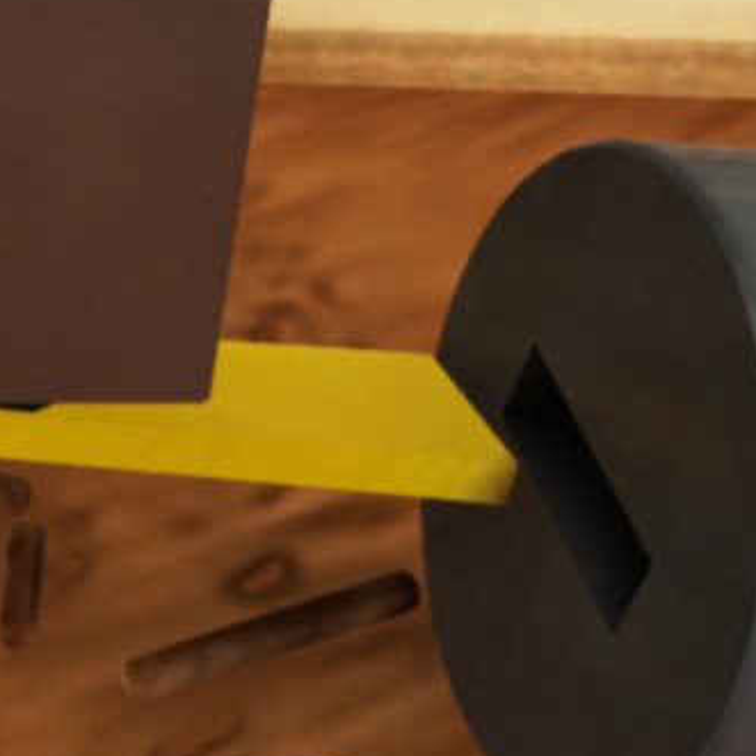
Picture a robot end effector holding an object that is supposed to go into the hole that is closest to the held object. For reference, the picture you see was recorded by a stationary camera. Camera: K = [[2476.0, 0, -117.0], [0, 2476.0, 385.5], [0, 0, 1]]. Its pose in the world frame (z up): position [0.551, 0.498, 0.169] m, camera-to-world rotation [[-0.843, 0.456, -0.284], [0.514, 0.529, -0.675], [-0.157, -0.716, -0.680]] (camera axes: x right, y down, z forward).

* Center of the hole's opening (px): x=572, y=484
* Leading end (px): x=467, y=426
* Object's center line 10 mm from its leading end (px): x=297, y=413
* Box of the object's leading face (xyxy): [420, 353, 519, 505]
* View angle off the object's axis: 68 deg
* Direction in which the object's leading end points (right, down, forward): [0.98, 0.08, 0.16]
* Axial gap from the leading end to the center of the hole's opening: 7.3 mm
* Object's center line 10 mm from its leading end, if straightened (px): x=302, y=420
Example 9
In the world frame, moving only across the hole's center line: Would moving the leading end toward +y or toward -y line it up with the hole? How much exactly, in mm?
+y, 0.7 mm
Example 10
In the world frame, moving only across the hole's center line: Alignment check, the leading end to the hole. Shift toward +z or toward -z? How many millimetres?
-z, 3.0 mm
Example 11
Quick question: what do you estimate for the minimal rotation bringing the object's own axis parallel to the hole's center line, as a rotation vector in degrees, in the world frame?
[-2, -1, 5]
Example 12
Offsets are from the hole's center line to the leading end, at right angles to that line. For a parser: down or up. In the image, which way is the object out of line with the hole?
up
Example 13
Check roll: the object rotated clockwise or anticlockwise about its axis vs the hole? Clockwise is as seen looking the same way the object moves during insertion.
Anticlockwise
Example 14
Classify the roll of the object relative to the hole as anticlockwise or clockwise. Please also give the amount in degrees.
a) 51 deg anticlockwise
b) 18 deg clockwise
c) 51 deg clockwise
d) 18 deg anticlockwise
d
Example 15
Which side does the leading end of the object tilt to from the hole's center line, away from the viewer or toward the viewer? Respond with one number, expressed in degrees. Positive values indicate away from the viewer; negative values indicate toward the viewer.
-4
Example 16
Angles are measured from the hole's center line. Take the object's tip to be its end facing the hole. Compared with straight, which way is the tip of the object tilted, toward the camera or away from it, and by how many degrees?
Toward the camera, 4°
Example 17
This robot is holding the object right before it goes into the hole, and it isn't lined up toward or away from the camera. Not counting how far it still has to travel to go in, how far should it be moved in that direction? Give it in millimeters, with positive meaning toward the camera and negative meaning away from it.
-1.2 mm
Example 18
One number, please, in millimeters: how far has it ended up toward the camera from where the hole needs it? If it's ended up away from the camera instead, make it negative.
+1.2 mm
